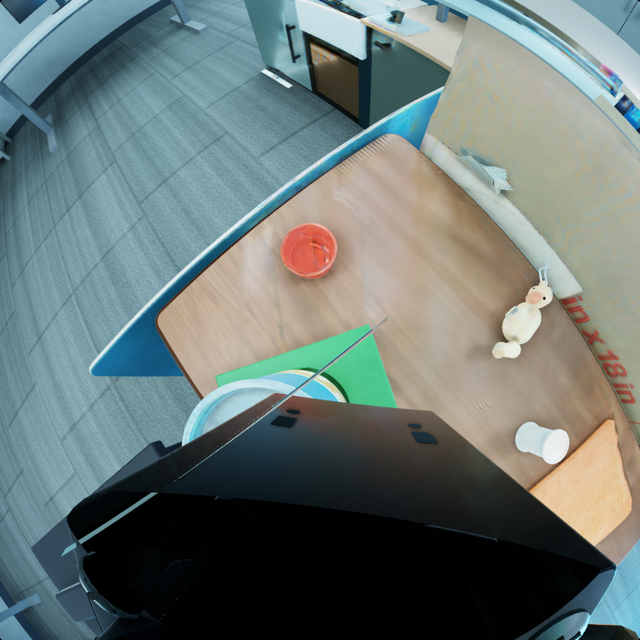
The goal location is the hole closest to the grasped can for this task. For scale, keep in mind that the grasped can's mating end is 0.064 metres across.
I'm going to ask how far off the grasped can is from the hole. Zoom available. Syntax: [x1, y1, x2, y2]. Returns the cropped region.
[250, 320, 420, 490]
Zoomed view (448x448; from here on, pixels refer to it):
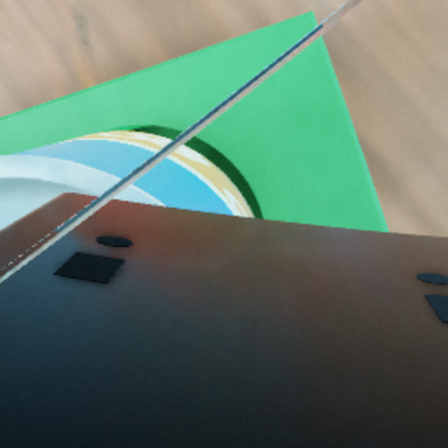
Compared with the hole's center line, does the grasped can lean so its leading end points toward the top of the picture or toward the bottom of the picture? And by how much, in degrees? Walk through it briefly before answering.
Leading end at (124, 269)
10 mm back along its center line: (116, 279)
If it were straight, that would be at (116, 276)
The difference has a component of 2.3 px toward the bottom of the picture
At about 4.47 px/mm, that's 2.3 / 4.47 = 0.5 mm
Its tail end leans asin(0.5 / 10) = 3° that way, so its leading end points toward the top of the picture
Final answer: 3° up
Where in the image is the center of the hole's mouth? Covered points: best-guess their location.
(142, 247)
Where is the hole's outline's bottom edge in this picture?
(143, 365)
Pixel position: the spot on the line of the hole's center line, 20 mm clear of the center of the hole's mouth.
(130, 259)
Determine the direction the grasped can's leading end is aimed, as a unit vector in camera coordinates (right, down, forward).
[0.10, 0.10, 0.99]
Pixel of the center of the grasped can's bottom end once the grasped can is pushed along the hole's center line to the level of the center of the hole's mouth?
(142, 251)
